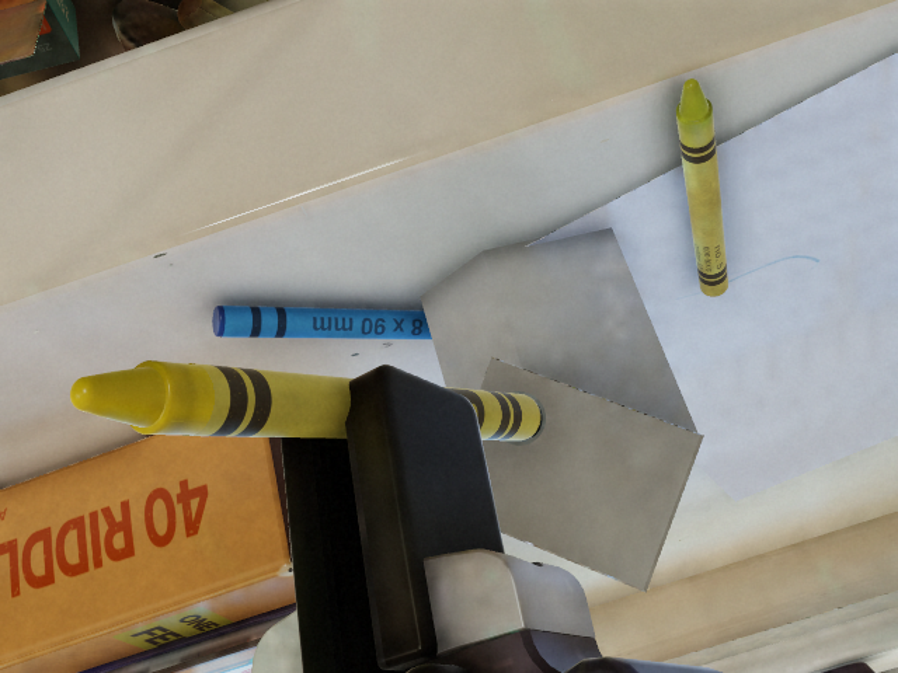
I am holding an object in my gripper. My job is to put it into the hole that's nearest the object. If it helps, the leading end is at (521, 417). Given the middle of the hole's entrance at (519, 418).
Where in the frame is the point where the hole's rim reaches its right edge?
(542, 418)

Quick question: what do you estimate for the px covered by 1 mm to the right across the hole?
5.0

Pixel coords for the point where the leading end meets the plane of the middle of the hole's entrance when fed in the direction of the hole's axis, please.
(538, 418)

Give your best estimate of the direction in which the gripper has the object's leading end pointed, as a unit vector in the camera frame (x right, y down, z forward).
[0.55, 0.09, 0.83]

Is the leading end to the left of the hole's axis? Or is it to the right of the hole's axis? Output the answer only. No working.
right

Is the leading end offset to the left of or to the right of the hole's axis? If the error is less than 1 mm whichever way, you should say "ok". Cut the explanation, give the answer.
right

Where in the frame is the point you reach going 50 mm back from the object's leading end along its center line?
(338, 407)

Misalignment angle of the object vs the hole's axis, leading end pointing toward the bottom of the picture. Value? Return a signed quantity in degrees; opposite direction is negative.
1

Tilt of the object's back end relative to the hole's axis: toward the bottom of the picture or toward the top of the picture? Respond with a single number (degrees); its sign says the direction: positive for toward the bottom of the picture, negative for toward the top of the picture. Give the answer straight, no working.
-1

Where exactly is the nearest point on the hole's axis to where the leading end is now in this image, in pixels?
(500, 417)
